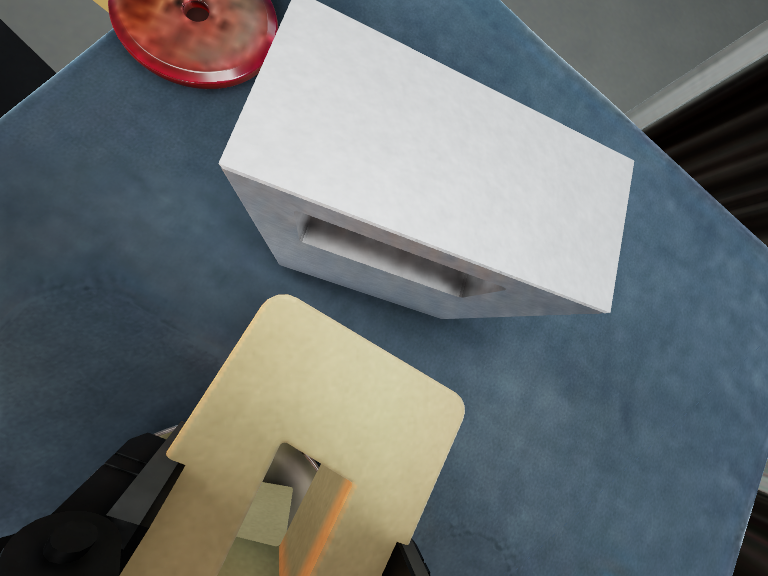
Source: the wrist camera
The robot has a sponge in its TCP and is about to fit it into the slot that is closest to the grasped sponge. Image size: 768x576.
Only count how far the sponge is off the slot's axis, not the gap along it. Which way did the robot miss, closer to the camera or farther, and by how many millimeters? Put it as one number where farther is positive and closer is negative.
-4.6 mm
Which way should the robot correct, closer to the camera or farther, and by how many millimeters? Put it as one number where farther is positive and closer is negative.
+4.6 mm
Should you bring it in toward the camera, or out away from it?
Out away from it
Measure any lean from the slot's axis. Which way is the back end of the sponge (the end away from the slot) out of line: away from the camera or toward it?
Toward it
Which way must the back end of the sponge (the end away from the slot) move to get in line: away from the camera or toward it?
Away from the camera
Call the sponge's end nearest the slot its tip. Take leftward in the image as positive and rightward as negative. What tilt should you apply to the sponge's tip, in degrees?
14°
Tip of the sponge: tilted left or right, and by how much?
Right by 14°
